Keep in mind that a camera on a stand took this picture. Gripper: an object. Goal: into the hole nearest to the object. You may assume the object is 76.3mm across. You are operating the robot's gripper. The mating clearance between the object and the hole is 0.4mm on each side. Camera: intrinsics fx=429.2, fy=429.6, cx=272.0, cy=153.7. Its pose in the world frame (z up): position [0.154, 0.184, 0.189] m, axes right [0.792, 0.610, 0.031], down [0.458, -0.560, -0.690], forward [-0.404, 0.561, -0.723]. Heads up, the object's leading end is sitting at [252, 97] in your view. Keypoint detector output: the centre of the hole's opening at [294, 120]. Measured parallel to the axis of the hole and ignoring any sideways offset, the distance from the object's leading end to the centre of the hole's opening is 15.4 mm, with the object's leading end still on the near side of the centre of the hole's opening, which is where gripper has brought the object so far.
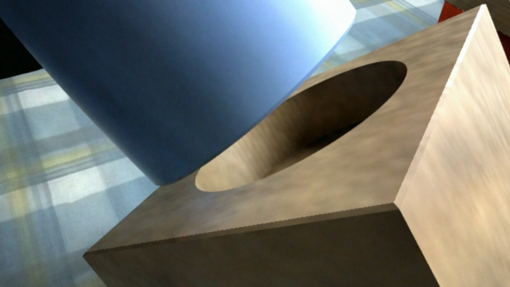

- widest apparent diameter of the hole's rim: 241 px
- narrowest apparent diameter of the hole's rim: 60 px
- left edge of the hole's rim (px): [195, 178]
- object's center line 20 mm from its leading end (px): [207, 44]
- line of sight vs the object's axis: 81.9 degrees
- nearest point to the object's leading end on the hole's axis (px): [271, 80]
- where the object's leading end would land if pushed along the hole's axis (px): [277, 139]
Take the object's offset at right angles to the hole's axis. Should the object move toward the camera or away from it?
away
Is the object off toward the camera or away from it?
toward
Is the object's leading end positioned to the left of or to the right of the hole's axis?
left
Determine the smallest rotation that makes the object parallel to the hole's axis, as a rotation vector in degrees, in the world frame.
[-6, 6, -5]
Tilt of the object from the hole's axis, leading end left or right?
right
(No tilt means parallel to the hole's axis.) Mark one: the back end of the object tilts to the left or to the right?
left
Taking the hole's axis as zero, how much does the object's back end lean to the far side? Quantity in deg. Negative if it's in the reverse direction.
0.0
